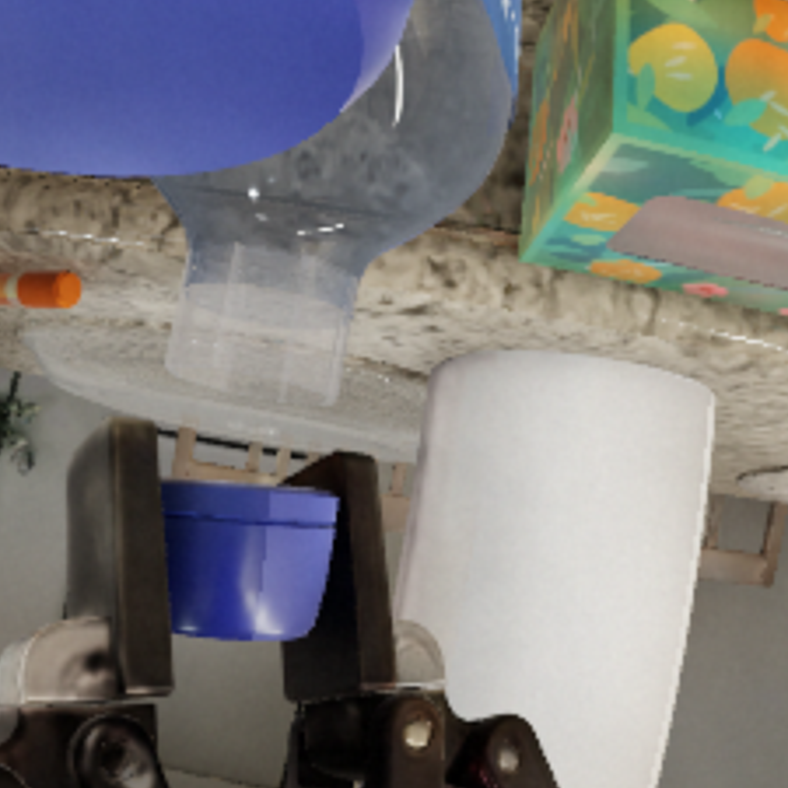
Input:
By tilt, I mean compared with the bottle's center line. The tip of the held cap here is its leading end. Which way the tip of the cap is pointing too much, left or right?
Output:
It points too much to the left.
